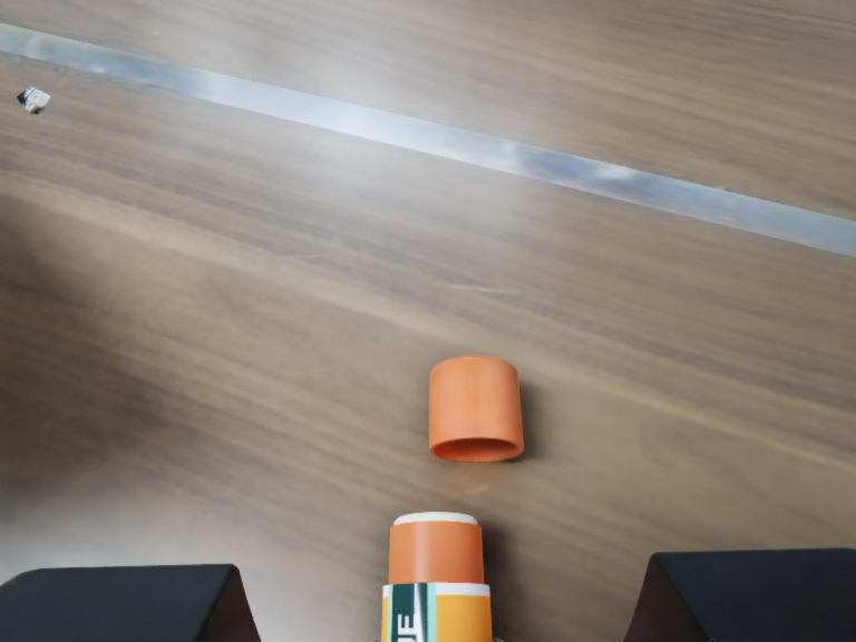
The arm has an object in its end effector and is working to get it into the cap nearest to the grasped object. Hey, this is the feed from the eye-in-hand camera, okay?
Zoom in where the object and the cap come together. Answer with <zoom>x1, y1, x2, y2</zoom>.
<zoom>310, 372, 580, 642</zoom>
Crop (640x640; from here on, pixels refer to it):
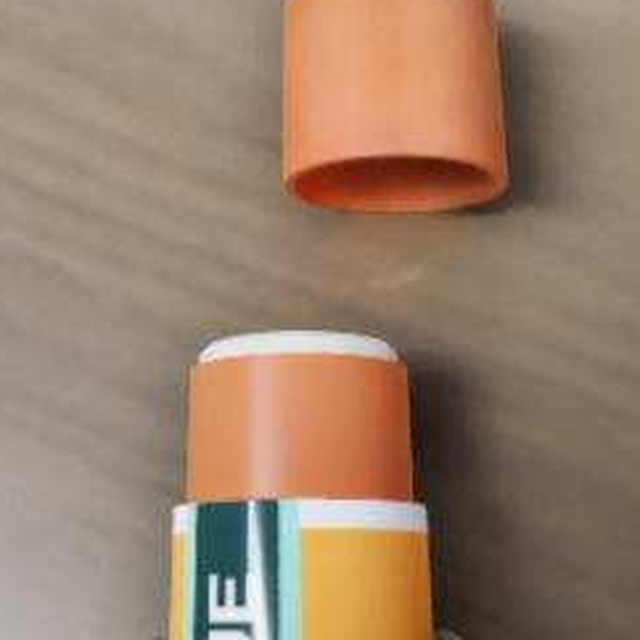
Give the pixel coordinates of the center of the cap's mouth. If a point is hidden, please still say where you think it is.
(394, 187)
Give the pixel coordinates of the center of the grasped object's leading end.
(298, 348)
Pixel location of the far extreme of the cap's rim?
(392, 213)
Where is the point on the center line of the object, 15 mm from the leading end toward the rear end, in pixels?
(299, 491)
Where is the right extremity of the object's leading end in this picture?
(397, 347)
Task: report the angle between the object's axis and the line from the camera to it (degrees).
80
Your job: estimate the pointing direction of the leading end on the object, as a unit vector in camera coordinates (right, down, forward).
[0.00, -0.87, 0.49]
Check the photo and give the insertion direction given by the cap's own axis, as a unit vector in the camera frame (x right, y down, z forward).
[0.01, -0.88, 0.48]
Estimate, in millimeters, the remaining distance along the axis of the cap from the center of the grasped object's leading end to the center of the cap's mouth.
18.8 mm
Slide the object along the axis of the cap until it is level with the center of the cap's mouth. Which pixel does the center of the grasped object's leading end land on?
(298, 186)
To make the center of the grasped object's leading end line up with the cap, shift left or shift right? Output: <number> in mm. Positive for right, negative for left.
11.7
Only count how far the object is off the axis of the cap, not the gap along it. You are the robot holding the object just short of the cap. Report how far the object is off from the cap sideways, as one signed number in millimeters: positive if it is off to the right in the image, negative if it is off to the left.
-11.7 mm
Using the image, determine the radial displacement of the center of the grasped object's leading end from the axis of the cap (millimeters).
11.7
